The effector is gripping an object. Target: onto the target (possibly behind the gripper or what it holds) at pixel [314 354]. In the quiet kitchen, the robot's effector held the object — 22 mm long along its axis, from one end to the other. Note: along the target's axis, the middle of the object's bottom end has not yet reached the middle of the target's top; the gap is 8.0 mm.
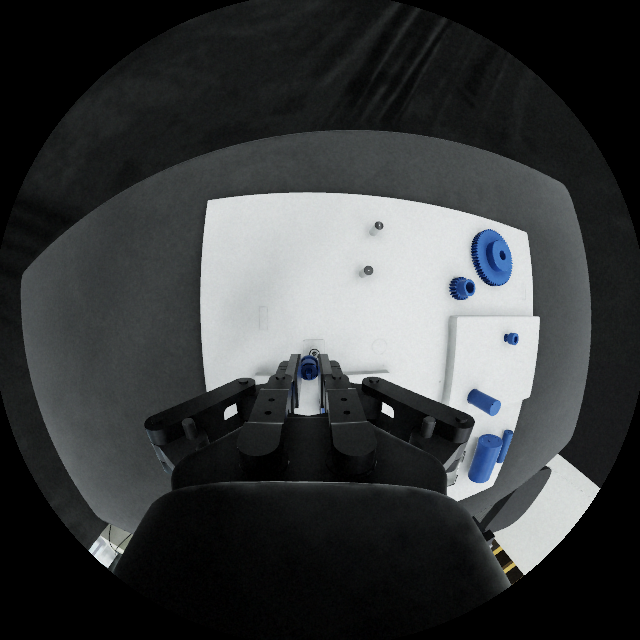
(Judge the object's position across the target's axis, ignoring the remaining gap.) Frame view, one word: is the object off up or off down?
down
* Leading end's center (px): (309, 364)
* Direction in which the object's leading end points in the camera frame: [-0.03, -0.17, 0.98]
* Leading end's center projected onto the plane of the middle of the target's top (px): (309, 361)
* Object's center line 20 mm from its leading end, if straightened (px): (309, 371)
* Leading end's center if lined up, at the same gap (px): (314, 356)
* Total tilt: 6.9°
